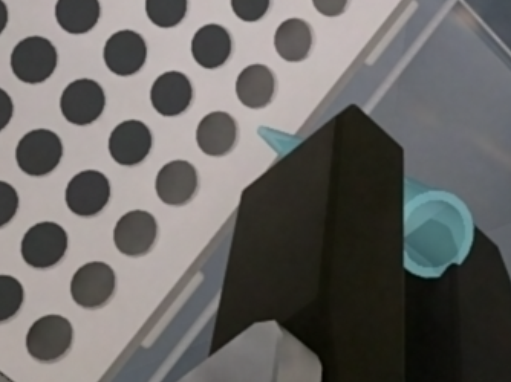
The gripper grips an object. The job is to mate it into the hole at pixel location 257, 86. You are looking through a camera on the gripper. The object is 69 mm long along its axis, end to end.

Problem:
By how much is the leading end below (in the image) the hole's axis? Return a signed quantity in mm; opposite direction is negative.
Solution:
6.8

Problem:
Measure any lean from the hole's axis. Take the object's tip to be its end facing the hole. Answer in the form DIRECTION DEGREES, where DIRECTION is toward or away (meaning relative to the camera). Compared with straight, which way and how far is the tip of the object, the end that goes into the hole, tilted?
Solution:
away 3

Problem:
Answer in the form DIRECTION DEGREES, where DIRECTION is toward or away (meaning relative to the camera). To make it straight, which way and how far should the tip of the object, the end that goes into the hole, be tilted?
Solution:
toward 3

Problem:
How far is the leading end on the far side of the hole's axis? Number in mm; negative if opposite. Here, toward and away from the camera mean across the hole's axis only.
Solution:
-2.6

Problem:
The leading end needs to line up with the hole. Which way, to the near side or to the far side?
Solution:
Far side
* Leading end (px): (261, 130)
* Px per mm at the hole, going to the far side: 5.5
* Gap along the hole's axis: 14.4 mm
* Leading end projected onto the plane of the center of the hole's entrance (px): (233, 121)
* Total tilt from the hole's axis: 5 deg
